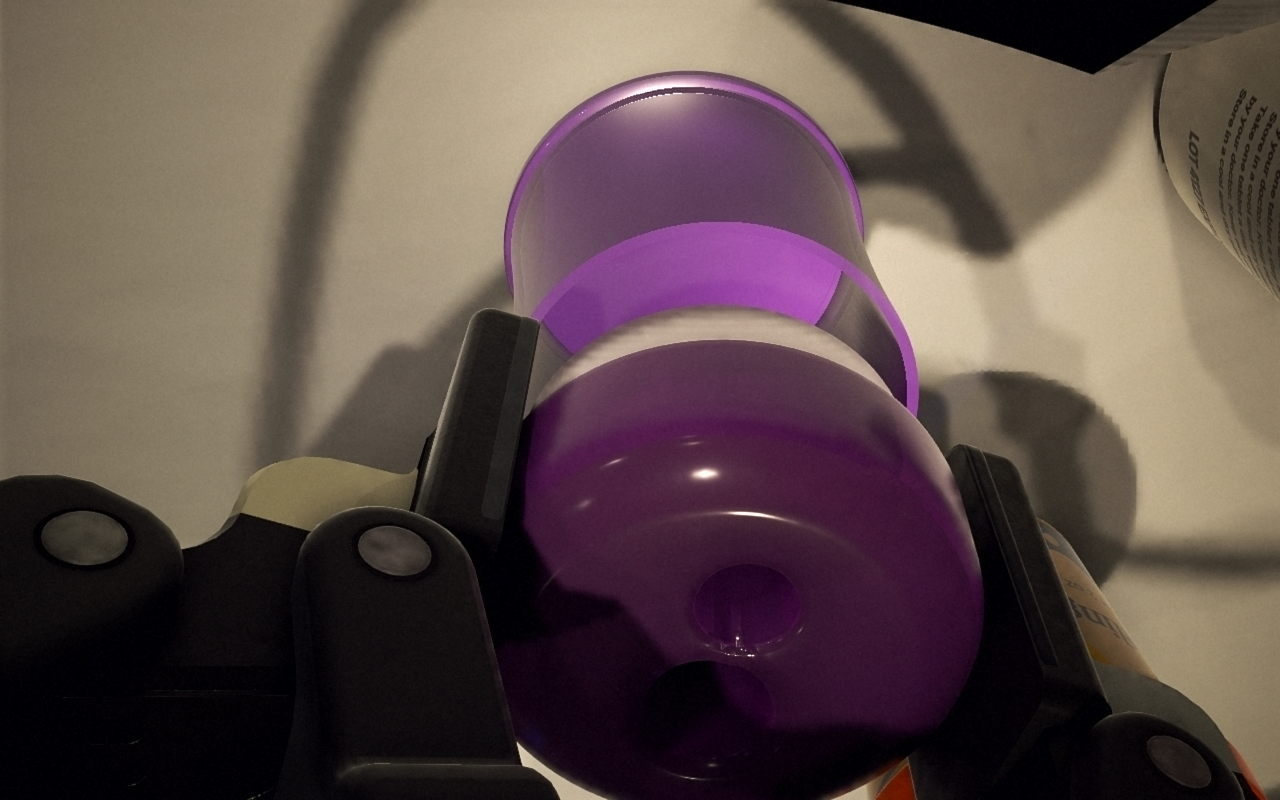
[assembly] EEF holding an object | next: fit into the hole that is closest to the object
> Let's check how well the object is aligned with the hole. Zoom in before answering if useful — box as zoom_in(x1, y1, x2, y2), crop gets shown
zoom_in(360, 10, 1150, 800)
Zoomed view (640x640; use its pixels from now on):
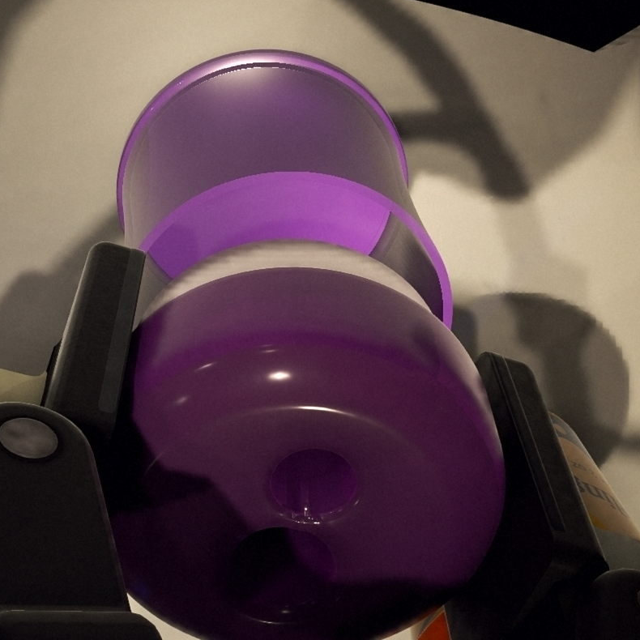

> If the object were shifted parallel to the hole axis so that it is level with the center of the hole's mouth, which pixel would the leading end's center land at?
(282,351)

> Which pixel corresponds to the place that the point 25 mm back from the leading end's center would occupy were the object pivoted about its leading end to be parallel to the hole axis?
(306,514)

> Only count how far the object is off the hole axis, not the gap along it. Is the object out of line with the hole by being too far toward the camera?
No

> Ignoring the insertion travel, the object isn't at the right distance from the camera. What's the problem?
It's too far from the camera.

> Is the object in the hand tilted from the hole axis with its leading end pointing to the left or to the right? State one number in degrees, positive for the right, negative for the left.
3

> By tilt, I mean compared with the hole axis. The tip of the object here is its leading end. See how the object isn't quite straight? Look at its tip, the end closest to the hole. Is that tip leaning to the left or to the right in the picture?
Right

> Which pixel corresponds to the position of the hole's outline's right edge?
(443,303)

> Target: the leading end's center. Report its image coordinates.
(286,379)

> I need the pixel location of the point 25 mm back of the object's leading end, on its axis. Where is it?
(292,515)

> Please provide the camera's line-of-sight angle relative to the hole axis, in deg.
32°

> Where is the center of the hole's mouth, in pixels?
(283,327)

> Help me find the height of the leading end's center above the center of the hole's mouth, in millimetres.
6.4 mm

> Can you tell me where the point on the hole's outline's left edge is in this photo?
(125,351)

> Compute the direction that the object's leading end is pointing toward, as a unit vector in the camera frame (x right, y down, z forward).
[0.02, -0.52, 0.85]
